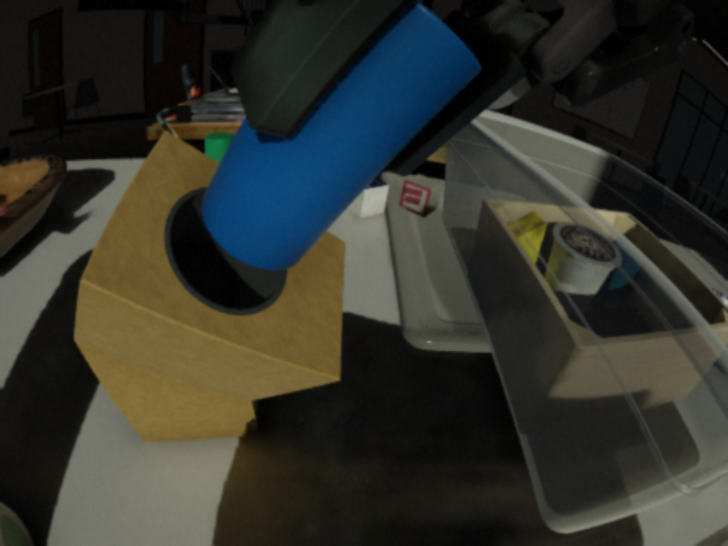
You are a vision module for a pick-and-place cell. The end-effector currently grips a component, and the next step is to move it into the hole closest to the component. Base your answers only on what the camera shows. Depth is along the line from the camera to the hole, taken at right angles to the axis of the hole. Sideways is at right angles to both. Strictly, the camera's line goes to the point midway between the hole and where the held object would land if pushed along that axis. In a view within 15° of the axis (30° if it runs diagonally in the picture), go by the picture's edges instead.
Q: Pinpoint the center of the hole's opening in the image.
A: (230, 246)
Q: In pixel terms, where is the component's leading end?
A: (255, 222)
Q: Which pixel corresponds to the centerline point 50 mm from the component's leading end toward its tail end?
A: (387, 55)
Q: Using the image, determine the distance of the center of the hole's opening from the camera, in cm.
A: 8.4 cm
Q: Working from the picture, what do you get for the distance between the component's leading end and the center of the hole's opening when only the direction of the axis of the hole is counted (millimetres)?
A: 3.9 mm
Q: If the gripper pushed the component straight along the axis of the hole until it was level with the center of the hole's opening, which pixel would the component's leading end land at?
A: (247, 229)
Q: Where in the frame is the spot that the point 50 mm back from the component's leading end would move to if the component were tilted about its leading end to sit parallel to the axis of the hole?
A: (417, 90)
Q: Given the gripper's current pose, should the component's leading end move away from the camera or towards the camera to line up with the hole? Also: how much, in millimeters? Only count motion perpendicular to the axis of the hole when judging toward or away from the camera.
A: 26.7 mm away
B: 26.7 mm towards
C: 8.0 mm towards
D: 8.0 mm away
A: C
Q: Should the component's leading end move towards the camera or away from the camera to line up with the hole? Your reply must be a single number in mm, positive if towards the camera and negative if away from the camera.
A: +8.0
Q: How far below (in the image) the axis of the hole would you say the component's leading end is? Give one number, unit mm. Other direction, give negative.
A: -0.2
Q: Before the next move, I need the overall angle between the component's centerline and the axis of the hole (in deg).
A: 11°
